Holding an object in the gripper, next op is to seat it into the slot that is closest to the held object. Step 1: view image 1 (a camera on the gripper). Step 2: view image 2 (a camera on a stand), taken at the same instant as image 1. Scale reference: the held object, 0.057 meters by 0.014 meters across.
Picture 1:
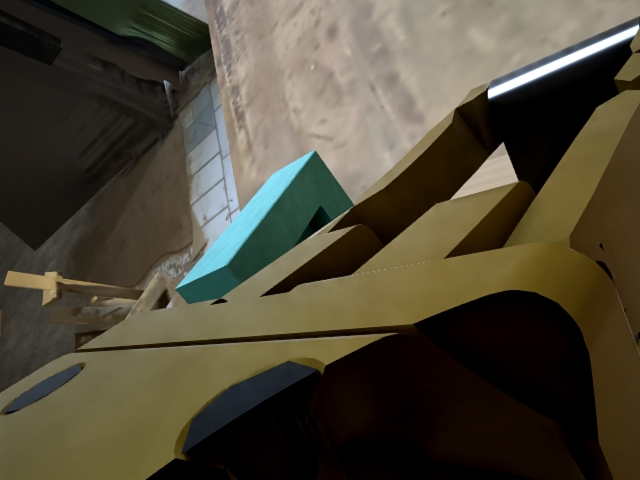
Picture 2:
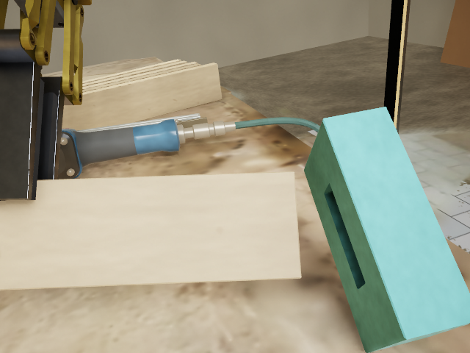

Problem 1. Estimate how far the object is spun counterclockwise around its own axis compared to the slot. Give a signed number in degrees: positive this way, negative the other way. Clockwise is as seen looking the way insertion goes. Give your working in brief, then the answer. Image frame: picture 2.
Across its leading end, its midline runs from [292, 173] to [299, 278]
Matched to the slot, that would run from [291, 177] to [301, 276]
So it's rolled about 13° clockwise
Answer: -13
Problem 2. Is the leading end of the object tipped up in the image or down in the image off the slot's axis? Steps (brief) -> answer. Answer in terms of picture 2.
Leading end at [296, 224]
50 mm back along its center line: [204, 228]
If it were straight, that would be at [206, 244]
The difference has a component of 16.7 px up in the image
At about 1.88 px/mm, that's 16.7 / 1.88 = 8.9 mm
Its rear end leans asin(8.9 / 50) = 10° that way, so its leading end points down in the image
Answer: down
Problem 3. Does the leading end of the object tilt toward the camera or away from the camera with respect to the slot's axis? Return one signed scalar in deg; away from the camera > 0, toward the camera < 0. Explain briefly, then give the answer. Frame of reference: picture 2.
If it were straight, the object would be seen about 76° from end-on
It's seen about 82° from end-on
Its rear end leans 82 - 76 = 6° away from the camera, so its leading end points toward the camera
Answer: -6
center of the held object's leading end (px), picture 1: [336, 234]
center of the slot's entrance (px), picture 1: [310, 243]
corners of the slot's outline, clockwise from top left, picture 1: [320, 204], [335, 224], [299, 287], [281, 265]
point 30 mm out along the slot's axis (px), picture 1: [354, 224]
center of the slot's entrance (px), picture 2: [343, 235]
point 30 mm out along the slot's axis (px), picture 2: [291, 246]
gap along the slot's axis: 24.4 mm
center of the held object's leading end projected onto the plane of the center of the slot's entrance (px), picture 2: [338, 215]
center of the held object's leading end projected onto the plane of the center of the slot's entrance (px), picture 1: [300, 250]
